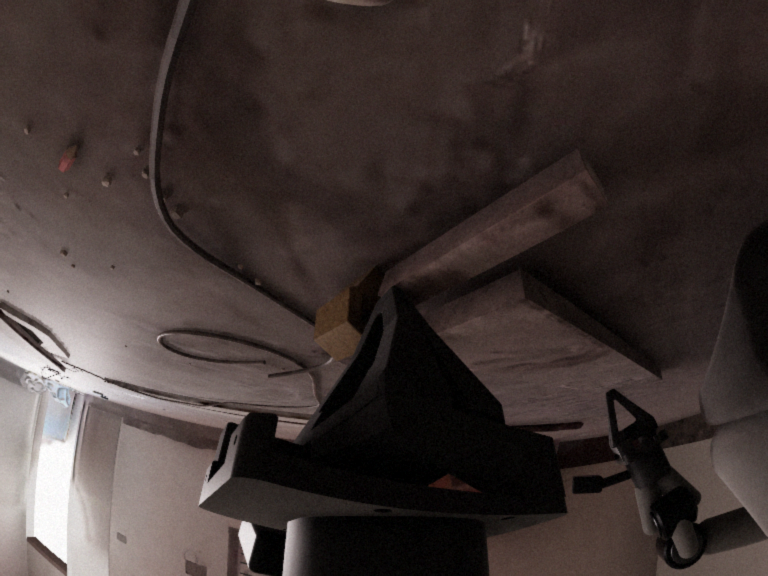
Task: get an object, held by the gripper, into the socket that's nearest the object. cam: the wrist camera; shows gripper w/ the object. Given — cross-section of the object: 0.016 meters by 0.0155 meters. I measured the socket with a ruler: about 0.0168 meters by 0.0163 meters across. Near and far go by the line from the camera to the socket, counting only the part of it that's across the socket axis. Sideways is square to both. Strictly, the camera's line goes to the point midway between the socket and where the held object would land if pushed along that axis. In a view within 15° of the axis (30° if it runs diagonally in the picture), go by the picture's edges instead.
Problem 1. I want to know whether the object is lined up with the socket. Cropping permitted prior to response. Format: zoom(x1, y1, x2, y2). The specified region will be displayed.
zoom(330, 210, 510, 390)
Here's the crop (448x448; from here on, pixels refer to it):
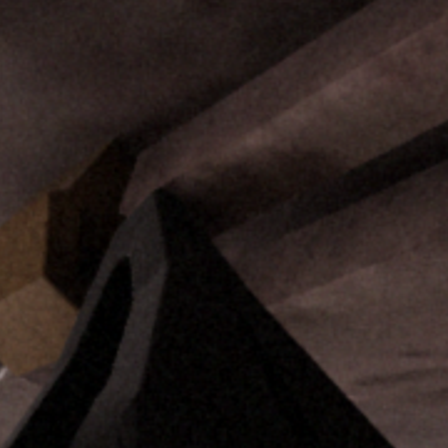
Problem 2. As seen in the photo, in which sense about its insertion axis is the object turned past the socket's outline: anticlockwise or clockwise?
clockwise
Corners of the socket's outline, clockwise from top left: [80, 207], [146, 229], [144, 301], [76, 281]
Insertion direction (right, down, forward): [-0.60, 0.36, 0.72]
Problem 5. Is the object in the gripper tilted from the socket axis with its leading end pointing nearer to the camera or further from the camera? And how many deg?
0°
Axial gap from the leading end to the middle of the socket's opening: 13.0 mm
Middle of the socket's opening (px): [112, 254]
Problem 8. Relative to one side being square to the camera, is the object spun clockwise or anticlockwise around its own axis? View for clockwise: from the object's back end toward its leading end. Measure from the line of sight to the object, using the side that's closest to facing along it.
Anticlockwise
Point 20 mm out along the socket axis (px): [174, 221]
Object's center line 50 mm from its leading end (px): [351, 93]
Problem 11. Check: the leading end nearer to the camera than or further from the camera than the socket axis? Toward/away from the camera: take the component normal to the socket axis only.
Further
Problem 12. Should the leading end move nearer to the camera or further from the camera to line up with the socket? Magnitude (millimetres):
Nearer, 5.7 mm
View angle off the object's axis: 46°
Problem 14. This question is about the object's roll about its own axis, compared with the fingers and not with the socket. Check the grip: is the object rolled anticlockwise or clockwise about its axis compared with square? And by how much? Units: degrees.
Clockwise, 8°
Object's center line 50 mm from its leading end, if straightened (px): [350, 94]
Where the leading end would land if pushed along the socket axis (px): [120, 226]
